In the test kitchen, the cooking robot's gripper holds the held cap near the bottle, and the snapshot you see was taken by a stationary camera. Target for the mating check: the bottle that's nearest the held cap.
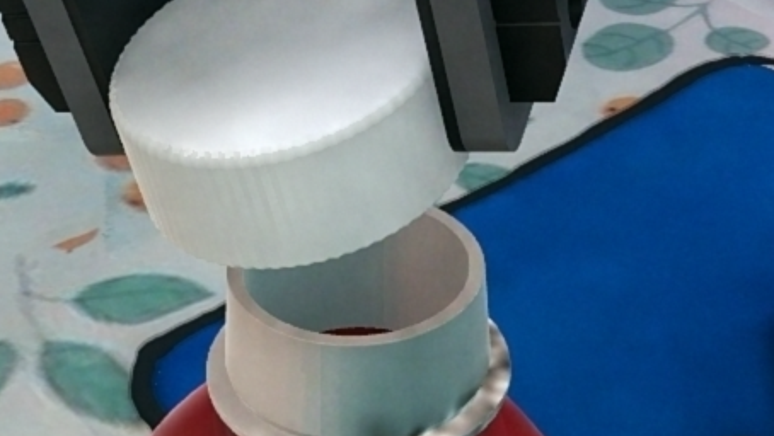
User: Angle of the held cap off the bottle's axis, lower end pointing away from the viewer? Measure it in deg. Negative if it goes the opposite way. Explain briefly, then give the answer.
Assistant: If it were straight, the held cap would be seen about 56° from end-on
It's seen about 53° from end-on
Its top leans 56 - 53 = 3° toward the viewer, so its lower end points away from the viewer
Final answer: 3
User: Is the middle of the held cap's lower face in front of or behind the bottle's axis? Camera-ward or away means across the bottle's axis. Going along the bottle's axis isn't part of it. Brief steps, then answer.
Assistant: Lower end at (307, 154), bottle at (354, 263)
Gap along the axis ≈ 19.5 mm
Pushed straight on, it lands at (312, 282)
Its miss has a component of 18.0 px toward the viewer
Scale that way ≈ 4.76 px/mm
Offset = 18.0 / 4.76 = 3.8 mm
Final answer: in front
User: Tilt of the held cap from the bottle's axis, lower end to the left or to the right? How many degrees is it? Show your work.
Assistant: Lower end at (307, 154)
10 mm back along its center line: (287, 89)
If it were straight, that would be at (305, 83)
The difference has a component of 18.2 px to the left
At about 8.57 px/mm, that's 18.2 / 8.57 = 2.1 mm
Its top leans asin(2.1 / 10) = 12° that way, so its lower end points to the right
Final answer: 12° right
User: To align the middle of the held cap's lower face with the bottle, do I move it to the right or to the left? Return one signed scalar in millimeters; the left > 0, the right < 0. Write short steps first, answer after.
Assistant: Lower end at (307, 154), bottle at (354, 263)
Gap along the axis ≈ 19.5 mm
Pushed straight on, it lands at (312, 282)
Its miss has a component of 42.8 px to the left
Scale that way ≈ 7.86 px/mm
Offset = 42.8 / 7.86 = 5.4 mm
Final answer: -5.4
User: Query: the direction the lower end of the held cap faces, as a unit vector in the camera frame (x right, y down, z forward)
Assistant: [0.29, 0.70, 0.65]
